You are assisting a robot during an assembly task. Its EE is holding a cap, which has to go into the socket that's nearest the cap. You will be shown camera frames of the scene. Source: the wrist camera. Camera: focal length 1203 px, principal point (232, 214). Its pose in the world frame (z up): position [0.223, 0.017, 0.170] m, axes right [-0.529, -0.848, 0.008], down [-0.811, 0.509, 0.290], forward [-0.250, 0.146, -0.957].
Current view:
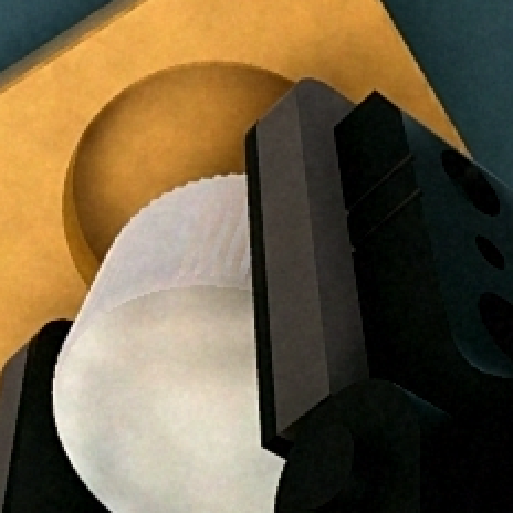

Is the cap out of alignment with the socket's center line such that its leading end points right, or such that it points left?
right
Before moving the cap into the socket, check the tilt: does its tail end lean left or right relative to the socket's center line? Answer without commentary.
left
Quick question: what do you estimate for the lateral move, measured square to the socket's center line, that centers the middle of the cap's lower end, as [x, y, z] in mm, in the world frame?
[4.2, 3.2, 0.0]
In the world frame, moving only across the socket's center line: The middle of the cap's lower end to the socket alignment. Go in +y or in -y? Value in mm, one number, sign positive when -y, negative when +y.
-3.2
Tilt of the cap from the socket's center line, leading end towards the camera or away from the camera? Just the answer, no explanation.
towards
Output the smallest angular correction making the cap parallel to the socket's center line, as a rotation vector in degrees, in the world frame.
[17, 6, 0]
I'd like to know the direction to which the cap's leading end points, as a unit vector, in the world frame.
[0.10, -0.29, -0.95]
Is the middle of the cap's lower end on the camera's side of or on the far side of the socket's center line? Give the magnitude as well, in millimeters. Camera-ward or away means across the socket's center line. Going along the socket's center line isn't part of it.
2.0 mm to the far side
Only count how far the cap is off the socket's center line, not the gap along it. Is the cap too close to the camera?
No.
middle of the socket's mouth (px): (214, 212)
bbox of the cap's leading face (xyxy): [102, 170, 433, 448]
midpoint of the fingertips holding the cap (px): (225, 314)
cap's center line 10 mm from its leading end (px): (244, 382)
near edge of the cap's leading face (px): (250, 170)
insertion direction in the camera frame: [-0.01, -0.29, 0.96]
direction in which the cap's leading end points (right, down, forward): [0.19, -0.50, 0.84]
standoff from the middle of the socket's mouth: 30.2 mm
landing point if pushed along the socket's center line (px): (255, 226)
